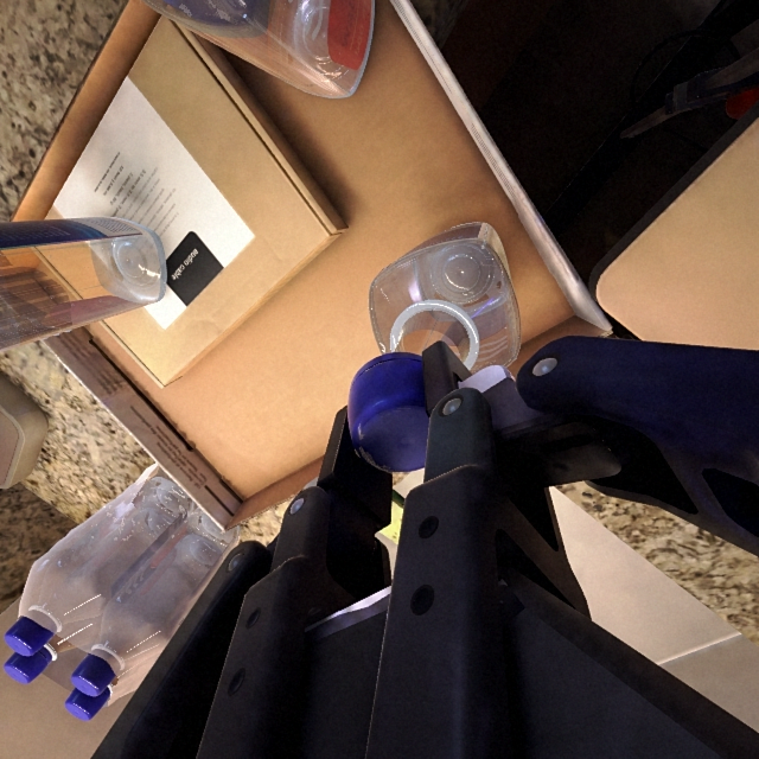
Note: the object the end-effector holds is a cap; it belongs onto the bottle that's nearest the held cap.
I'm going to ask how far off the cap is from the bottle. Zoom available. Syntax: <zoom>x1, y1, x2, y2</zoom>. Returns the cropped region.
<zoom>310, 280, 510, 480</zoom>
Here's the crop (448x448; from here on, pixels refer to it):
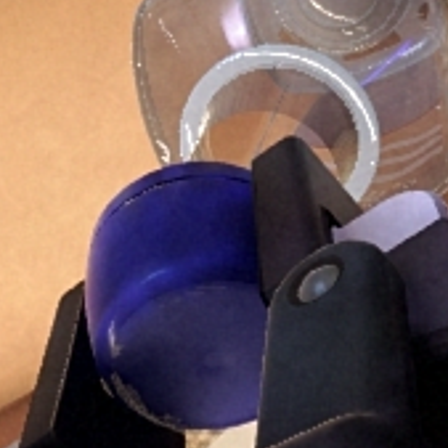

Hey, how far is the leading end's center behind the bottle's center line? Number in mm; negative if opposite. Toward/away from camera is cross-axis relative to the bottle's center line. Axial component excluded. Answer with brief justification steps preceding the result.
Leading end at (195, 247), bottle at (260, 185)
Gap along the axis ≈ 13.5 mm
Pushed straight on, it lands at (214, 208)
Its miss has a component of 39.7 px away from the viewer
Scale that way ≈ 6.06 px/mm
Offset = 39.7 / 6.06 = 6.6 mm
=> +6.6

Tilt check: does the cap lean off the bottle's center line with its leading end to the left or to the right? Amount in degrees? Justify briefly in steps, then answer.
Leading end at (195, 247)
20 mm back along its center line: (212, 349)
If it were straight, that would be at (160, 320)
The difference has a component of 59.2 px to the right
At about 8.39 px/mm, that's 59.2 / 8.39 = 7.1 mm
Its tail end leans asin(7.1 / 20) = 21° that way, so its leading end points to the left
=> 21° left

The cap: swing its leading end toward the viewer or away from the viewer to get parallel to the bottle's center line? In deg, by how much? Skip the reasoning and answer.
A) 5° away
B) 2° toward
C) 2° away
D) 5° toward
A

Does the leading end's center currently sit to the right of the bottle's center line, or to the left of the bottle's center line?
left
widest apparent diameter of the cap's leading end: 213 px
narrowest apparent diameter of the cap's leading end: 167 px
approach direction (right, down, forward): [0.25, -0.41, 0.88]
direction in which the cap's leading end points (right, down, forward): [-0.06, -0.59, 0.80]
